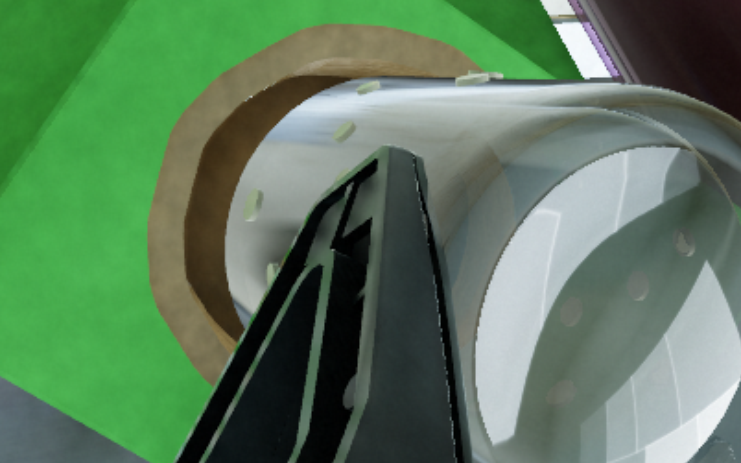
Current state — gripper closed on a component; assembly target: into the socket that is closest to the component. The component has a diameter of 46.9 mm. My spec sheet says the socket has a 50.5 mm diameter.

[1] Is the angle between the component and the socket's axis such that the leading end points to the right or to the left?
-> left
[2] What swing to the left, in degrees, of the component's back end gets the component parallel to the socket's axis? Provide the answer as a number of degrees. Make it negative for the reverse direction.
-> +13
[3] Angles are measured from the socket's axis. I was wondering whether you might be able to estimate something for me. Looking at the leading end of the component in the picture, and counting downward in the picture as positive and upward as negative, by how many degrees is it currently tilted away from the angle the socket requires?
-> -6°
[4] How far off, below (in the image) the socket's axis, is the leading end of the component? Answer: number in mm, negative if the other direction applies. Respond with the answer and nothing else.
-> 0
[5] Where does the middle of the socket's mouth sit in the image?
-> (361, 231)
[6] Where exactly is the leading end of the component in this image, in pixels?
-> (380, 237)
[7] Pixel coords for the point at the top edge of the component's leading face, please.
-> (386, 77)
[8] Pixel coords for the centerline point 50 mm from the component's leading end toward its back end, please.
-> (575, 313)
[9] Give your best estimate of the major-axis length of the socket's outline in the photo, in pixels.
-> 352 px
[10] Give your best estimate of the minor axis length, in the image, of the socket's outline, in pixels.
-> 341 px
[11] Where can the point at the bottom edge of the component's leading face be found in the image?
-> (373, 395)
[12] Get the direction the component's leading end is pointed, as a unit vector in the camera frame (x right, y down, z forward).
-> [-0.47, -0.10, 0.88]
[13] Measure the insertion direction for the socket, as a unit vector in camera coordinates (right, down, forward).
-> [-0.26, 0.01, 0.97]
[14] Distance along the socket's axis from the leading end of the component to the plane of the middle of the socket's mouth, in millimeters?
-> Unclear when looking along the axis: about 11 to 31 mm. A look from the side would settle it.
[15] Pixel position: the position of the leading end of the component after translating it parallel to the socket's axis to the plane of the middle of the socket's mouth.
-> (361, 232)
